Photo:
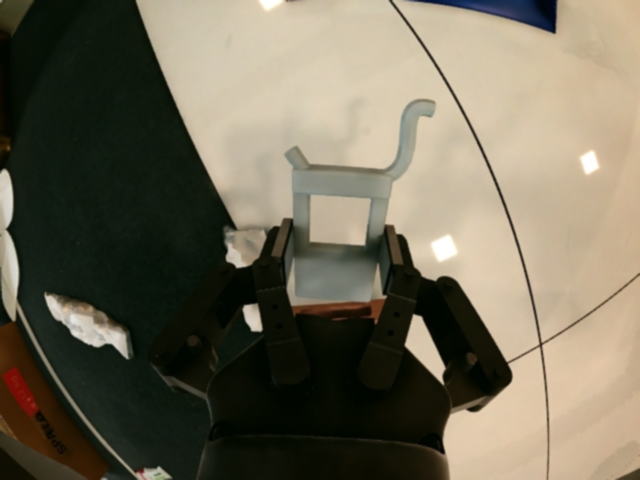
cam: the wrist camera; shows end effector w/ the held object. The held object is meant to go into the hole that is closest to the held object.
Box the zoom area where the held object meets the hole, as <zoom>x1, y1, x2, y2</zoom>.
<zoom>130, 10, 500, 380</zoom>
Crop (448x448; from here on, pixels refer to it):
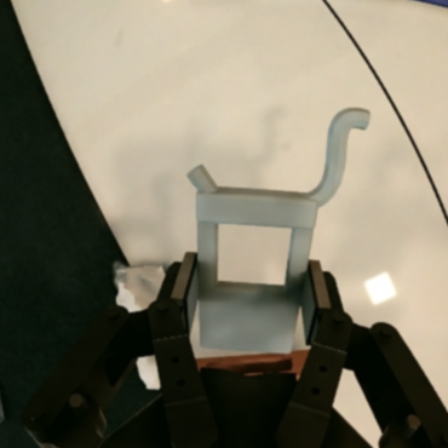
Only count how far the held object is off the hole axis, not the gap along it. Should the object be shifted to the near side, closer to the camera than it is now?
No
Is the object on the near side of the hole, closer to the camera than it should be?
Yes
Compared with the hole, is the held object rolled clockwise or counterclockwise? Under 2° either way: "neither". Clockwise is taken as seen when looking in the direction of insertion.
neither
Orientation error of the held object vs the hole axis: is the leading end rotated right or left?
left
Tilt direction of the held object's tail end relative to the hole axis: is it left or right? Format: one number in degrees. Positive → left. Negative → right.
-14
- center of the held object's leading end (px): [245, 347]
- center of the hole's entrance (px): [247, 366]
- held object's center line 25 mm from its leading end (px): [248, 313]
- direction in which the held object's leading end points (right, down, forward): [-0.03, 0.82, 0.57]
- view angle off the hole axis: 40°
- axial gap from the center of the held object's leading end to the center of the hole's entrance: 19.0 mm
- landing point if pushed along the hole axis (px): [251, 368]
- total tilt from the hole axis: 14°
